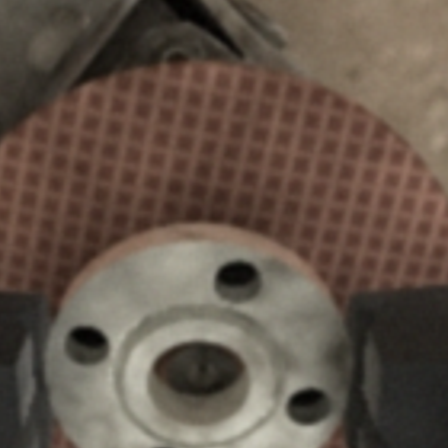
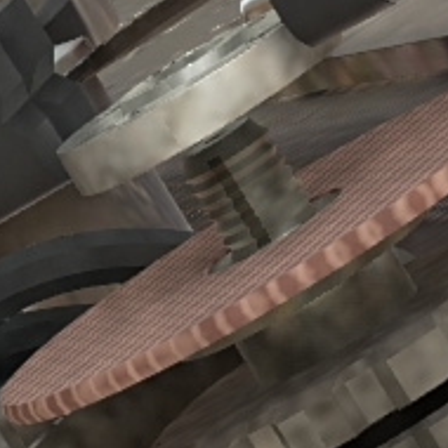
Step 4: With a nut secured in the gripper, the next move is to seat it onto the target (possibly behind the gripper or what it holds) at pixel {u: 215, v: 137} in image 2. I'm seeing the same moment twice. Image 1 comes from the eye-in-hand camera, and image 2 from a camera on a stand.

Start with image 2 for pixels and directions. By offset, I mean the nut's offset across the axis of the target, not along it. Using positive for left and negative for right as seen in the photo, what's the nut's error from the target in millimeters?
-0.9 mm
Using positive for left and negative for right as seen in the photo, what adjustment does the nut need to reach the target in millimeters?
+0.9 mm
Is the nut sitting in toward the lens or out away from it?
out
